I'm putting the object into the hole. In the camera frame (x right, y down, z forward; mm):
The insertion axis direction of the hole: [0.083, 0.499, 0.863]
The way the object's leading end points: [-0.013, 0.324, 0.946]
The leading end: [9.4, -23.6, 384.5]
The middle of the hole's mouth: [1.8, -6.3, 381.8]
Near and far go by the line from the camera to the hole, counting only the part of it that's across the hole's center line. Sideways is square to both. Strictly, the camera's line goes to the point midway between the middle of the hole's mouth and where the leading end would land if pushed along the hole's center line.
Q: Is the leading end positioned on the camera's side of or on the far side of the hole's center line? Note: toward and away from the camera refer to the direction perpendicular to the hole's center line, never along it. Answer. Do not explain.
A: far side

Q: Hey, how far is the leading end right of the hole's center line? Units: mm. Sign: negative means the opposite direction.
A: +9.7

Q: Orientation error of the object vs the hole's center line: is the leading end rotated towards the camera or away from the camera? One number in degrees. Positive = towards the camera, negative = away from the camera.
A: -12

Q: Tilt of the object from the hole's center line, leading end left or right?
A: left
